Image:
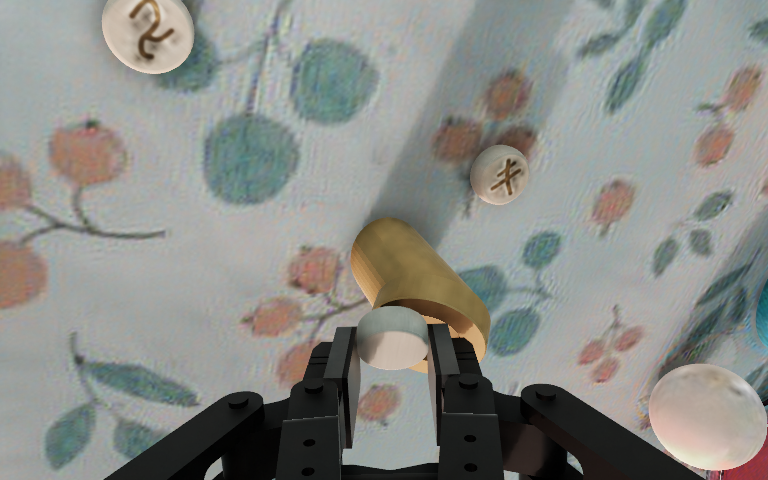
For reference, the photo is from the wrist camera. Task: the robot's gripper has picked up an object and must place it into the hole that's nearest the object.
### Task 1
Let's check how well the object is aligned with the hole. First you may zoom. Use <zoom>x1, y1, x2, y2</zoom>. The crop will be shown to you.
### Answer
<zoom>300, 240, 500, 440</zoom>
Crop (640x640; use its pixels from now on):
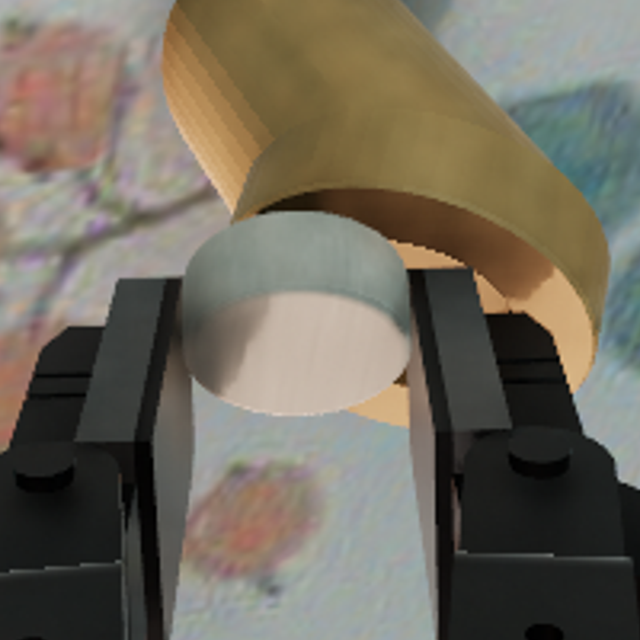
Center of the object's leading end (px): (295, 275)
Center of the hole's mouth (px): (401, 317)
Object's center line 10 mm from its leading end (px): (297, 356)
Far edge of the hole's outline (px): (380, 380)
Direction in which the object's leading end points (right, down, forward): [-0.02, -0.71, 0.71]
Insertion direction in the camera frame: [0.26, -0.66, 0.70]
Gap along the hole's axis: 6 mm
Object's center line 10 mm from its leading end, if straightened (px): (270, 352)
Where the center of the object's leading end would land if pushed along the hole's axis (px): (308, 234)

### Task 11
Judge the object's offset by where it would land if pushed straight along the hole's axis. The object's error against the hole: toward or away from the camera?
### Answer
Toward

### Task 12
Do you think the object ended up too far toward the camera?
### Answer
Yes

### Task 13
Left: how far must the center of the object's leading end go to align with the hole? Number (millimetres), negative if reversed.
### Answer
-12

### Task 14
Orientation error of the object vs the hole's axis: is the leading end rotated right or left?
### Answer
Left

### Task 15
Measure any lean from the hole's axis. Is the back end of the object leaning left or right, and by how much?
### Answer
Right, 16°
